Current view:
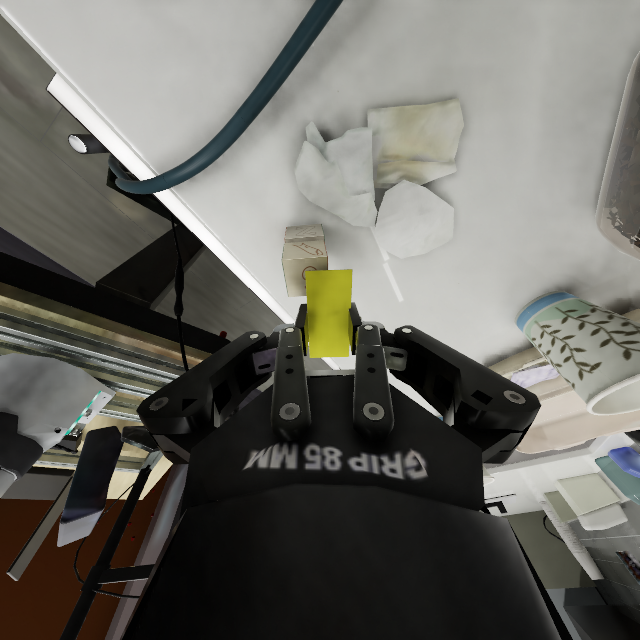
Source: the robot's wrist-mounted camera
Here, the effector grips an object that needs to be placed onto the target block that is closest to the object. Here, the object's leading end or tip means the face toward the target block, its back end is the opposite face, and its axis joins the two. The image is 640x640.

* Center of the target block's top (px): [306, 278]
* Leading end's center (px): [328, 305]
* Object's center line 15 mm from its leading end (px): [329, 320]
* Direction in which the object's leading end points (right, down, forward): [-0.01, -0.74, 0.68]
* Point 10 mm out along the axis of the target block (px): [307, 285]
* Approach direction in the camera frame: [-0.07, -0.65, 0.76]
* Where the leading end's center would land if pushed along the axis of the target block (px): [327, 299]
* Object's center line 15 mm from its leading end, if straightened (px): [330, 318]
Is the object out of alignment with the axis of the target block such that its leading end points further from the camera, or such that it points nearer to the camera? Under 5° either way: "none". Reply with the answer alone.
Nearer
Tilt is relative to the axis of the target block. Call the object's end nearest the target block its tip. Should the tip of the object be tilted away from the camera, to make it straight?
Yes
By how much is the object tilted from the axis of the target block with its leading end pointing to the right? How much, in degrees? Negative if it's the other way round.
4
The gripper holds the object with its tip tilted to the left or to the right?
The tip is tilted to the right.
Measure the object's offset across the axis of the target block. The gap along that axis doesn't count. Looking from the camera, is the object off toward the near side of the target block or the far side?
Far side
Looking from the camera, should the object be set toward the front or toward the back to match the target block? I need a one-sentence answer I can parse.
It should be set toward the front.
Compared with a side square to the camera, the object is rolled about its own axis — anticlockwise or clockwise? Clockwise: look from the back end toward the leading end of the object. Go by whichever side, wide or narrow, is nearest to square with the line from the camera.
Clockwise
